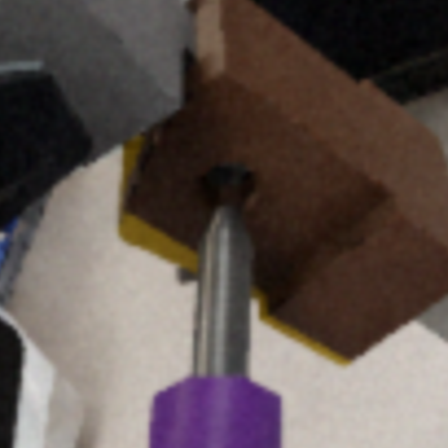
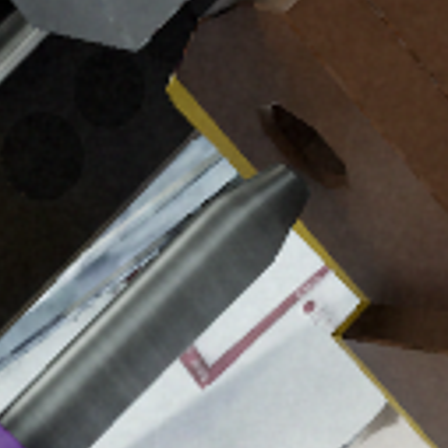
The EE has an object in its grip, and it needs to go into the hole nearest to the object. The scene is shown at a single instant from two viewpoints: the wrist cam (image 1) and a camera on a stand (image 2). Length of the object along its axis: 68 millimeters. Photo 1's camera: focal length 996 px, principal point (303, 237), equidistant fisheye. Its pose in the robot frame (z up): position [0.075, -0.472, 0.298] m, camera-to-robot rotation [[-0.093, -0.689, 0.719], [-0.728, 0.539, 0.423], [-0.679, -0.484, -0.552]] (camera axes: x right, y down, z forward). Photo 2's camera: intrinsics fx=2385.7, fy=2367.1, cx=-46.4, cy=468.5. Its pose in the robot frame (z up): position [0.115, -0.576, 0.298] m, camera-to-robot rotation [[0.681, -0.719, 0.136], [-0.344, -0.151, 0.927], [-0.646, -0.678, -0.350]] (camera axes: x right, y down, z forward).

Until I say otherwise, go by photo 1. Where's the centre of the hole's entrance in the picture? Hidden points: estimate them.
(228, 188)

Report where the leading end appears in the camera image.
(227, 213)

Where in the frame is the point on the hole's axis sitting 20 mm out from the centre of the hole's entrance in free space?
(235, 298)

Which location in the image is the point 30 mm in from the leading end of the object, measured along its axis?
(218, 407)

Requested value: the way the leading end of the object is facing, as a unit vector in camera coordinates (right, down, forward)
[-0.01, -0.78, 0.63]

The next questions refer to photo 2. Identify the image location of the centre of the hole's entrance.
(303, 146)

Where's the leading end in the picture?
(295, 176)

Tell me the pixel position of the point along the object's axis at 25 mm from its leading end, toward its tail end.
(70, 404)

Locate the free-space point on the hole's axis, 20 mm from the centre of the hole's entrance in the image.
(129, 331)

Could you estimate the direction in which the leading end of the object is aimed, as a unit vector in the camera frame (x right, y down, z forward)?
[0.70, -0.71, -0.01]

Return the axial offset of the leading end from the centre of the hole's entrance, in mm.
1.1 mm

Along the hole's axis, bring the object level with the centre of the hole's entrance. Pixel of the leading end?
(305, 166)

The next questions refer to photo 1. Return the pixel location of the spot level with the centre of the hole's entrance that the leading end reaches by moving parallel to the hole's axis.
(227, 207)

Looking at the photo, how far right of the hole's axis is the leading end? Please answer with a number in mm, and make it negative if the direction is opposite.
-0.3

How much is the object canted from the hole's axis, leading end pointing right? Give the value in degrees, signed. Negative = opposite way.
5

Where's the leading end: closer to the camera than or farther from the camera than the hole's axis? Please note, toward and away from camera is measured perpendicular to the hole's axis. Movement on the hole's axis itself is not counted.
farther

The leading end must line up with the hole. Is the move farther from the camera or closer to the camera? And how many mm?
closer, 3.5 mm

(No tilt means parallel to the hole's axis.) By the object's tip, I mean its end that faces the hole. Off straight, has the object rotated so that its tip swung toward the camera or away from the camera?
Toward the camera

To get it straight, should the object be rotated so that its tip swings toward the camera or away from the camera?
Away from the camera

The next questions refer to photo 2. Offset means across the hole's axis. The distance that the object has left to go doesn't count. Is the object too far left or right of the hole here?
right

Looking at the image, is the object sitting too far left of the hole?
No
